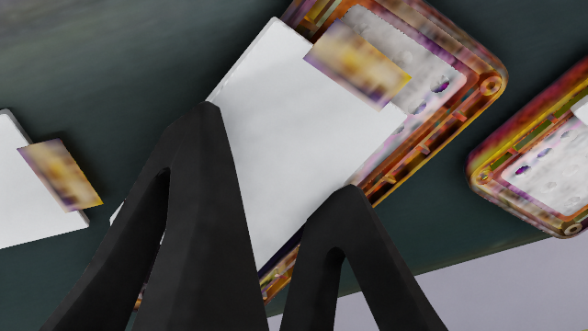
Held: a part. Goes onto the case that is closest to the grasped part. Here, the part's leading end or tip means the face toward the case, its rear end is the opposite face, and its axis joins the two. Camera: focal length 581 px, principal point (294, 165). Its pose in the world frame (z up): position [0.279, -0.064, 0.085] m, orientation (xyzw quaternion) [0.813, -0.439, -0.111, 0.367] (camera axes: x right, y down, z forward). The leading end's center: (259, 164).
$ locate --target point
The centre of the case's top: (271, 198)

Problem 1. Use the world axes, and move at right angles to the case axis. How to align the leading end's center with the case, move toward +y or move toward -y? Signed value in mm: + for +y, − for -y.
-14

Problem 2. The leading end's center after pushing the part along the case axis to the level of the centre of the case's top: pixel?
(256, 143)

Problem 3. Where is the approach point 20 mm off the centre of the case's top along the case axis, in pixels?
(280, 261)

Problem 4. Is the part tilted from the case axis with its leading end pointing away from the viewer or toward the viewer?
away

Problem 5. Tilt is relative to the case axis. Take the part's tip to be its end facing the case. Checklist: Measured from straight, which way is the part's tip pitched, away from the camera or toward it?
The tip is pitched 5° away from the camera.

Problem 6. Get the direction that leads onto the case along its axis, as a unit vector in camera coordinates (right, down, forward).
[-0.14, -0.69, 0.71]

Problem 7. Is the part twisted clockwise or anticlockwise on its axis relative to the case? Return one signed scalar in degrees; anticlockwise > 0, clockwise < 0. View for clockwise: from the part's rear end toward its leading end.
-7

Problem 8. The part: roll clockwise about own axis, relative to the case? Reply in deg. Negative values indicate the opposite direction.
7

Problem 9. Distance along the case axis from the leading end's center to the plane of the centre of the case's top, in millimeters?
7 mm

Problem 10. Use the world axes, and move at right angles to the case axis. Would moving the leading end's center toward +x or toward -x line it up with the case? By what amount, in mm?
14 mm -x

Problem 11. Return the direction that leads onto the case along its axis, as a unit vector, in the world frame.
[0.00, 0.00, -1.00]

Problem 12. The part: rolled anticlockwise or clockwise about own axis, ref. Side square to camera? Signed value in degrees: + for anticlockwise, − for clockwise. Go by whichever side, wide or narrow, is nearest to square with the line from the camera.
33

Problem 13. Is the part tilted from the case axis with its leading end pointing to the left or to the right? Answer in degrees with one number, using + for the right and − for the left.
-9

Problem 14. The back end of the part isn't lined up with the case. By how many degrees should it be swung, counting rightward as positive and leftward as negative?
-9°

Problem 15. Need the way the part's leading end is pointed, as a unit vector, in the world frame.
[-0.16, 0.06, -0.98]

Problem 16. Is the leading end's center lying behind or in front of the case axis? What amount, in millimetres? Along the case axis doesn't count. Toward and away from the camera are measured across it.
20 mm in front

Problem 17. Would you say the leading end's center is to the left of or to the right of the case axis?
left

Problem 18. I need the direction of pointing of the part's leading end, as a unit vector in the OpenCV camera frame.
[-0.28, -0.60, 0.75]

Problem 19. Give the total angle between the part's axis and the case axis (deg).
10
